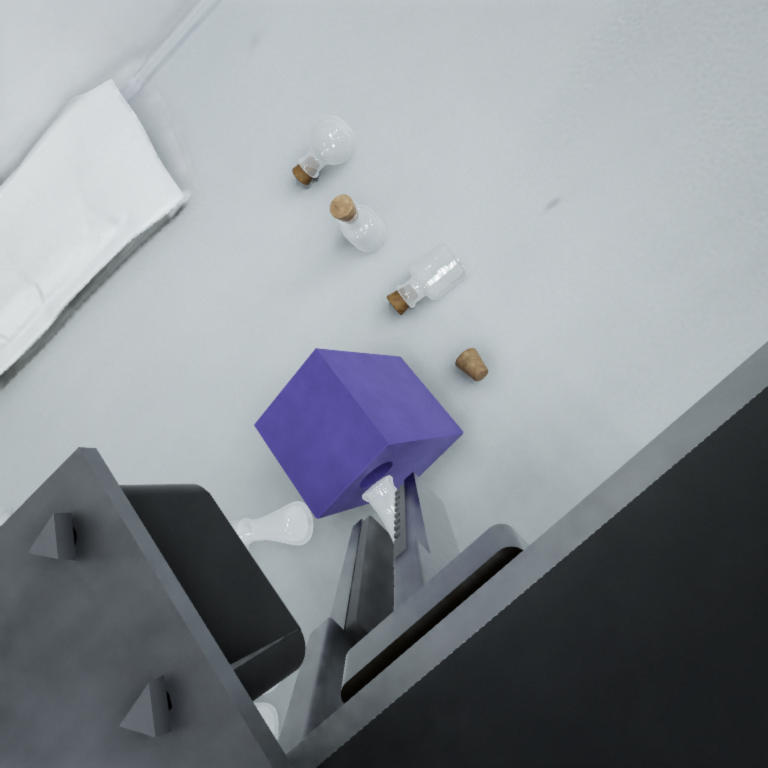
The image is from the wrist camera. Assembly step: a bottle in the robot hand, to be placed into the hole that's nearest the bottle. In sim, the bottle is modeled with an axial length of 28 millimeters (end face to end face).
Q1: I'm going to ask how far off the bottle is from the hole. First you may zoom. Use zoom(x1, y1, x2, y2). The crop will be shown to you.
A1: zoom(330, 440, 430, 540)
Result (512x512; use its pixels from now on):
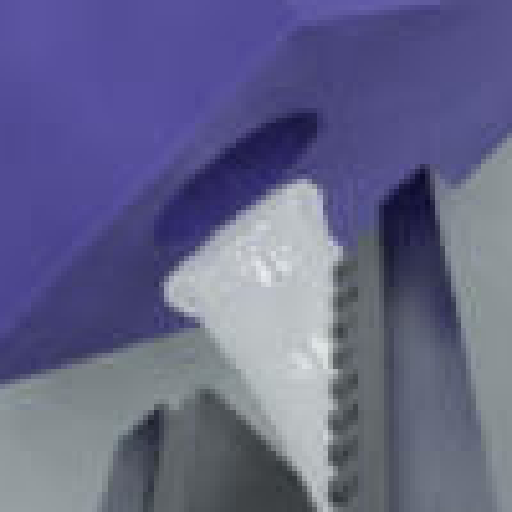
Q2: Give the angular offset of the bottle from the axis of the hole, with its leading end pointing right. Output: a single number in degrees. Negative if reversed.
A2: 0
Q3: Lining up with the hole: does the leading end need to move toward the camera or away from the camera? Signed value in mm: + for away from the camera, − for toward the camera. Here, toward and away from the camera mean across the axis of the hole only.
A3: 3.4
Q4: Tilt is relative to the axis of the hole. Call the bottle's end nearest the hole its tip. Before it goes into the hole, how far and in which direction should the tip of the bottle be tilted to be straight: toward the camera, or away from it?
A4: 7° away from the camera
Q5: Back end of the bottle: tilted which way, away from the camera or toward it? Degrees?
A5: Away from the camera, 7°
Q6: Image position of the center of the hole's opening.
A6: [235, 178]
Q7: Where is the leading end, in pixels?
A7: [233, 231]
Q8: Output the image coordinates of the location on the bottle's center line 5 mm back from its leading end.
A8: [286, 303]
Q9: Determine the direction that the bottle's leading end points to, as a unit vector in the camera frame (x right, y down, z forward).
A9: [-0.60, -0.76, 0.26]
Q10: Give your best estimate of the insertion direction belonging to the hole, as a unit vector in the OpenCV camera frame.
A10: [-0.58, -0.72, 0.37]
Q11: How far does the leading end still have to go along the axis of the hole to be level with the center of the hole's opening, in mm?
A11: 3.2 mm
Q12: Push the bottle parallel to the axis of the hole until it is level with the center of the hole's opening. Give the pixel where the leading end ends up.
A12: [199, 185]
